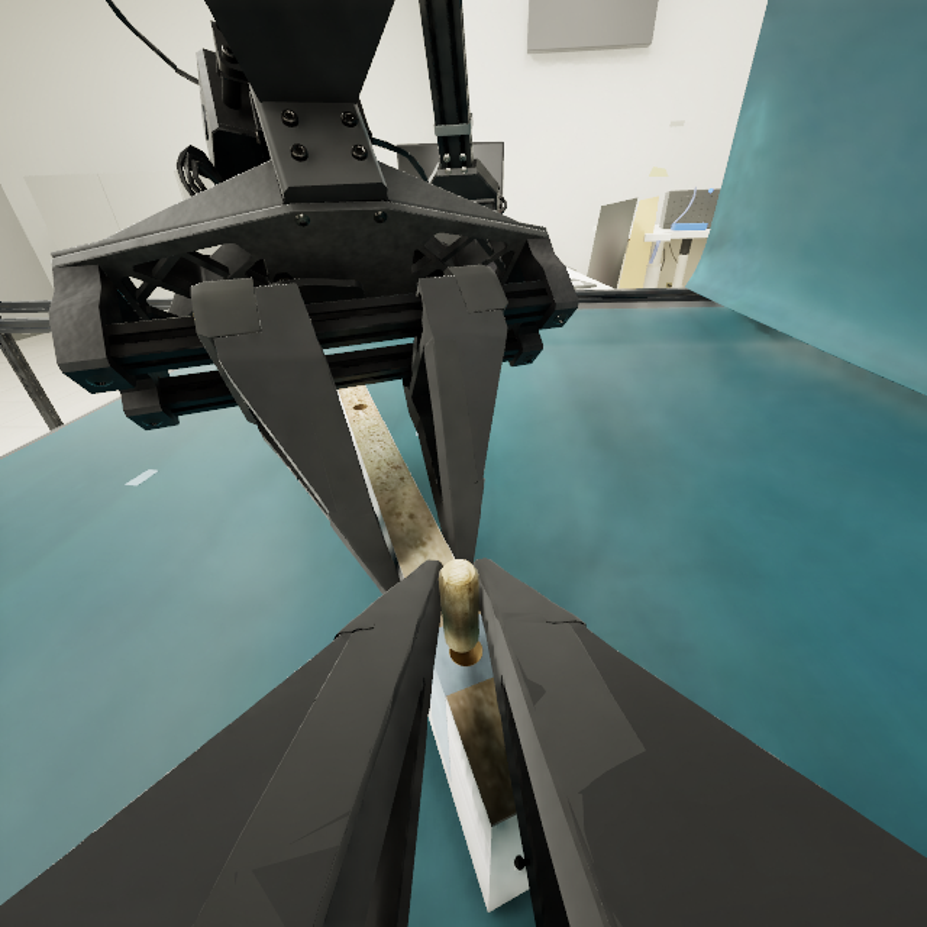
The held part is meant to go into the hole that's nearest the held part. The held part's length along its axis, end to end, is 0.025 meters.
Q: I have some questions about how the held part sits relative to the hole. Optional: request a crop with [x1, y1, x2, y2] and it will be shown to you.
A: [380, 510, 550, 680]
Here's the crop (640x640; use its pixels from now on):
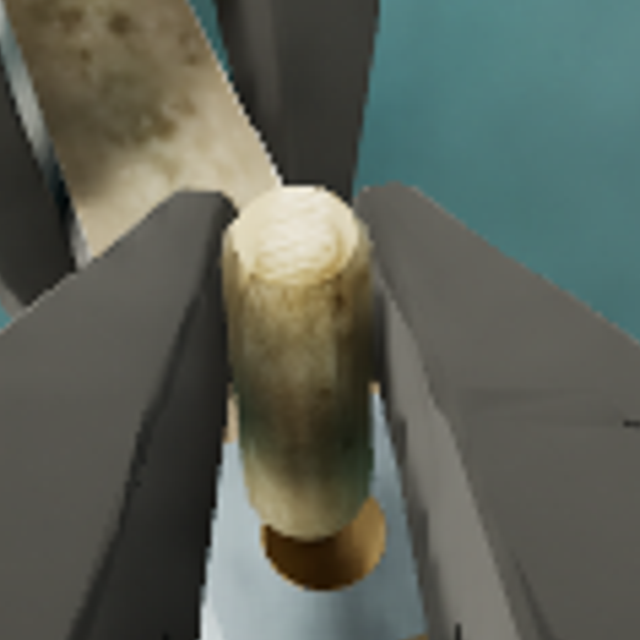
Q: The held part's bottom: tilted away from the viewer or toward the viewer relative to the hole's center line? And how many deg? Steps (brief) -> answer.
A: Bottom at [308, 488]
20 mm back along its center line: [298, 290]
If it were straight, that would be at [298, 257]
The difference has a component of 31.1 px toward the viewer
At about 14.11 px/mm, that's 31.1 / 14.11 = 2.2 mm
Its upper end leans asin(2.2 / 20) = 6° that way, so its bottom points away from the viewer
So: away, 6 degrees
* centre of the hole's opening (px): [323, 531]
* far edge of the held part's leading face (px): [306, 429]
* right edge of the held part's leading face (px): [372, 485]
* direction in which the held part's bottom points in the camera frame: [0.03, 0.79, 0.61]
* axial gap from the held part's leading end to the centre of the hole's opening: 4.8 mm
